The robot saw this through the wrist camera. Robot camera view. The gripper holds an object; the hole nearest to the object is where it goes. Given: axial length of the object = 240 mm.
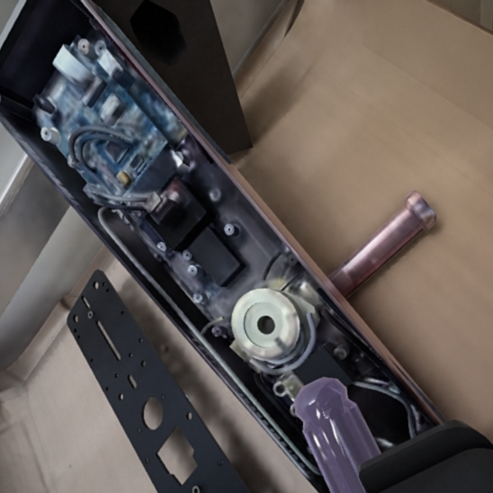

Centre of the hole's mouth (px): [160, 35]
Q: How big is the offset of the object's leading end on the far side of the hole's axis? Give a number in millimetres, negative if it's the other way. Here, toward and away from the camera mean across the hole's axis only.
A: -2.1
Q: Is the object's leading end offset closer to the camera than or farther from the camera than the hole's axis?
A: Closer
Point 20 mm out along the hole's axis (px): [168, 54]
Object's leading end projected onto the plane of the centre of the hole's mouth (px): [152, 32]
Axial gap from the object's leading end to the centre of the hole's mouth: 244.1 mm
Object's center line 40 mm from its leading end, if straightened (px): [357, 480]
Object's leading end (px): [312, 382]
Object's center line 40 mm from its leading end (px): [358, 476]
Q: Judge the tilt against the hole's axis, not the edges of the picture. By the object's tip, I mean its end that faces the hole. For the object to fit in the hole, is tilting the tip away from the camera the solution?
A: Yes
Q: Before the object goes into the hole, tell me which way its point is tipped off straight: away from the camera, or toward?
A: Toward
